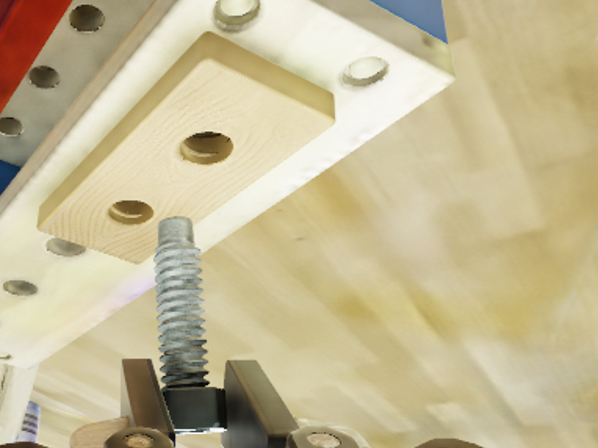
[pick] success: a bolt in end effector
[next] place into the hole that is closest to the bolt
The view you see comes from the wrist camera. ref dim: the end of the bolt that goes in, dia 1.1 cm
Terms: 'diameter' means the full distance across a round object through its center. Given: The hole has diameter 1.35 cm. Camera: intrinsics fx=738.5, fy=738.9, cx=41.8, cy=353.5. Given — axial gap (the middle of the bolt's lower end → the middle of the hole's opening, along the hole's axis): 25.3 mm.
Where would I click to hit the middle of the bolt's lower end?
(174, 221)
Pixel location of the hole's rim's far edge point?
(205, 165)
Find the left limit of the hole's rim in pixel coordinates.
(179, 150)
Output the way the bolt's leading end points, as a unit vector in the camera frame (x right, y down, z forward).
[-0.03, -0.98, 0.17]
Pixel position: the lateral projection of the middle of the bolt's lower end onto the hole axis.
(205, 233)
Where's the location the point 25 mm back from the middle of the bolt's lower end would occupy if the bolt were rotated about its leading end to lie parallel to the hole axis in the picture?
(171, 314)
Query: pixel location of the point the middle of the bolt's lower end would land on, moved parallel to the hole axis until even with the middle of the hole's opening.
(177, 136)
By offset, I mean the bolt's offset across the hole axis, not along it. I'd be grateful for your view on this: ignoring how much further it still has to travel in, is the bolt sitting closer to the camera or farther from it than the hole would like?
closer
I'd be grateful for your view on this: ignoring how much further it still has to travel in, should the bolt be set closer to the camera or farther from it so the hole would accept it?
farther
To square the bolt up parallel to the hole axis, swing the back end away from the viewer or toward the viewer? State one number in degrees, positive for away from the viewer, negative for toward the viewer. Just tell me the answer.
-13
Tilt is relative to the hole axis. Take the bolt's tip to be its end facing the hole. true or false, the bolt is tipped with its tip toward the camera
true
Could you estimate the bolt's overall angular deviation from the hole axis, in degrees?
14 deg
